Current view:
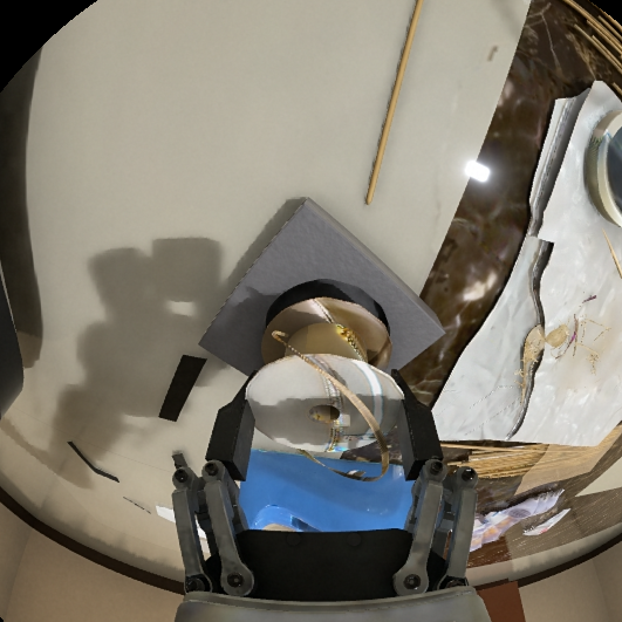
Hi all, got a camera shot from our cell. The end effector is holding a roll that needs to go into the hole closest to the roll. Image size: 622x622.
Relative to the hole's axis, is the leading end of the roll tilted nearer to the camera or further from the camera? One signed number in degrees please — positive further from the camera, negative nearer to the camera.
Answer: -5

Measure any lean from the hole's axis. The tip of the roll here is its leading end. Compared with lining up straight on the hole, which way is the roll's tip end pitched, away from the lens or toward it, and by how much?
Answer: Toward the lens, 5°
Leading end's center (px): [326, 353]
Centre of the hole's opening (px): [326, 338]
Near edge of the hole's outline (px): [328, 278]
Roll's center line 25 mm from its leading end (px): [326, 386]
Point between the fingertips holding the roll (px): [325, 367]
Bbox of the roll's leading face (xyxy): [261, 297, 392, 395]
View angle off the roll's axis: 42 degrees
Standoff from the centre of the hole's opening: 14.7 mm
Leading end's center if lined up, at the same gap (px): [325, 353]
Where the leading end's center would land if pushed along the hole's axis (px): [327, 339]
